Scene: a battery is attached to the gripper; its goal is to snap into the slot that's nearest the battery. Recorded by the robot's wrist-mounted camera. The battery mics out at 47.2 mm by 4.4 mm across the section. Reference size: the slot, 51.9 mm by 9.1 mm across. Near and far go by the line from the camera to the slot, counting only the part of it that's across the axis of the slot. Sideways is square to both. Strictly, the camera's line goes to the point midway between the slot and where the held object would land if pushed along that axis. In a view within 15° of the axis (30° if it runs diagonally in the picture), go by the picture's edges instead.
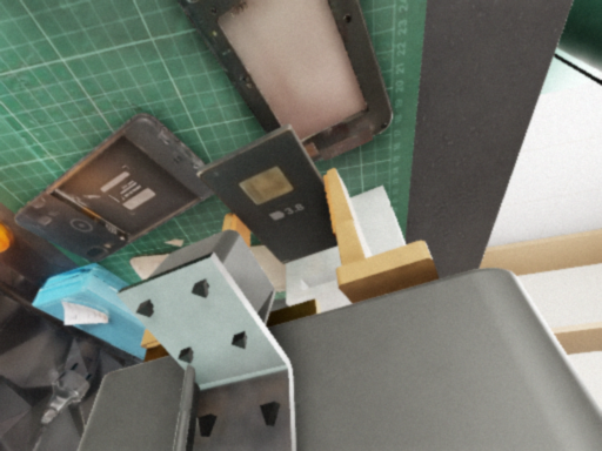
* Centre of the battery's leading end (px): [318, 250]
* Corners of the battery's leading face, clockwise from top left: [282, 259], [356, 234], [357, 240], [282, 265]
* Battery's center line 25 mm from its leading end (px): [297, 224]
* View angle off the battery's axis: 43°
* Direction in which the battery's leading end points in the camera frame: [0.46, 0.60, 0.66]
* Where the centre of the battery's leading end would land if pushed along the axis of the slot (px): [338, 276]
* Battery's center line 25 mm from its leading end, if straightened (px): [298, 224]

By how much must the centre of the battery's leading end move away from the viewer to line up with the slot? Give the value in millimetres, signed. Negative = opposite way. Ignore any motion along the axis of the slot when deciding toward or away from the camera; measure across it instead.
2.5

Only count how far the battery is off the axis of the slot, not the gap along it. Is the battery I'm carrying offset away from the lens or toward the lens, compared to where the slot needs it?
It's offset toward the lens.

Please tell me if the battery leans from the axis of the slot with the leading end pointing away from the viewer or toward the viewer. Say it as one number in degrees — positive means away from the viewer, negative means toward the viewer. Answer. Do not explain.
0

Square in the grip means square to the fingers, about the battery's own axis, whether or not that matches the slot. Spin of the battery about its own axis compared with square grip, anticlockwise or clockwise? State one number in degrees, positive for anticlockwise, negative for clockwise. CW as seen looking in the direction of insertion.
-1

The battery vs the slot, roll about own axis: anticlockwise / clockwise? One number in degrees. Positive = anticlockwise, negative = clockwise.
-1
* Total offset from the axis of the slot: 2.6 mm
